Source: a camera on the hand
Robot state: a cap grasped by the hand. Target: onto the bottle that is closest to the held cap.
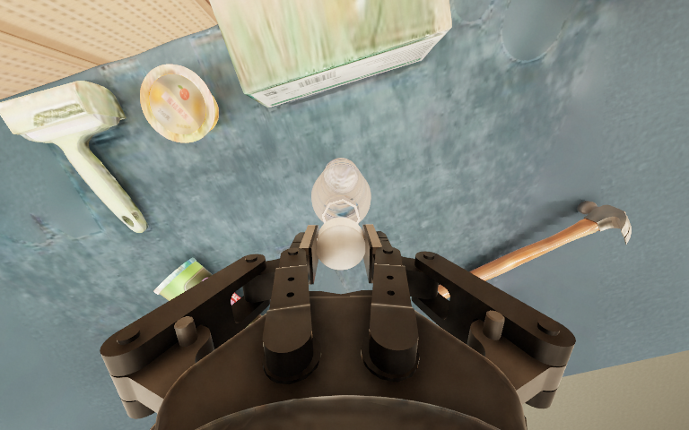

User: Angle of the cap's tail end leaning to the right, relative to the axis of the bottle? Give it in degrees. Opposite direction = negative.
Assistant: 0
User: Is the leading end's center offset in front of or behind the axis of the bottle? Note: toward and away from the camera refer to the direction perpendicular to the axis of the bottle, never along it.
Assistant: Behind
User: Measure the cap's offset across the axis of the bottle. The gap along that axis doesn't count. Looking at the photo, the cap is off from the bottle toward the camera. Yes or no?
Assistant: No
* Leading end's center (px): [340, 239]
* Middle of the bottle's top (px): [341, 217]
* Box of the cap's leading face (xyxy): [317, 217, 363, 259]
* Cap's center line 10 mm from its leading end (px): [340, 246]
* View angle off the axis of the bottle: 17°
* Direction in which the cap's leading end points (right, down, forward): [-0.01, -0.33, 0.94]
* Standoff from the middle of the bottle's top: 2 mm
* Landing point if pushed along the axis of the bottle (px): [340, 237]
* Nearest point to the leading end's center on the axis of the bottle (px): [341, 218]
